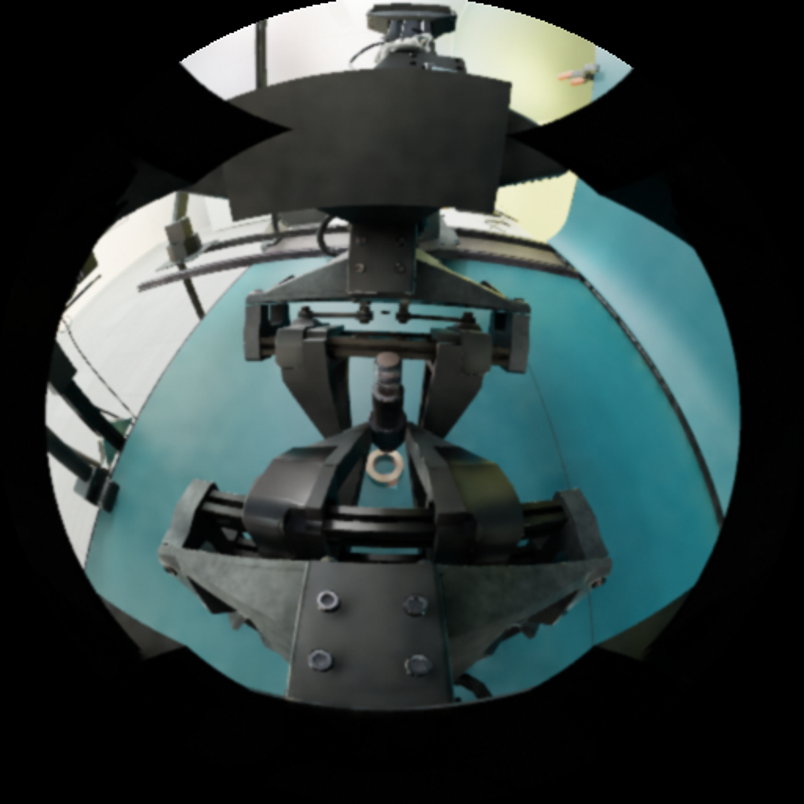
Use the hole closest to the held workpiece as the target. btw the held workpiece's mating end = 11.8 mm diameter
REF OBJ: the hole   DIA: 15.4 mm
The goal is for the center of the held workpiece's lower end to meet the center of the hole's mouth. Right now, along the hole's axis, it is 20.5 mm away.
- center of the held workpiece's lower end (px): (387, 445)
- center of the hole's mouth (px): (384, 464)
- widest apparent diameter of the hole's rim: 24 px
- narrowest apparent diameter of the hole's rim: 21 px
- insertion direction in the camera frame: [-0.03, 0.63, 0.78]
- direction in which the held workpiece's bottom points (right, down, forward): [-0.04, 0.66, 0.75]
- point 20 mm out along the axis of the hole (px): (383, 449)
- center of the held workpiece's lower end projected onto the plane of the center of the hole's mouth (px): (388, 461)
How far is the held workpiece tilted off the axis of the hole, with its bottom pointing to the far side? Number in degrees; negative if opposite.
-2
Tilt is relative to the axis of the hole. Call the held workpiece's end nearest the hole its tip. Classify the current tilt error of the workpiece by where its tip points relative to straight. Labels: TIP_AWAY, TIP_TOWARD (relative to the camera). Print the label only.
TIP_TOWARD
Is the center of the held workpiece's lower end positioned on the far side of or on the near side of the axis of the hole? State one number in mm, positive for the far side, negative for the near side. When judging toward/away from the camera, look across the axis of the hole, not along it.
2.1
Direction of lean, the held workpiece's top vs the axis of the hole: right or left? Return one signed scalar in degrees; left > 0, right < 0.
-1
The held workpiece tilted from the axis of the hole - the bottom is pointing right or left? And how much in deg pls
1 degree left
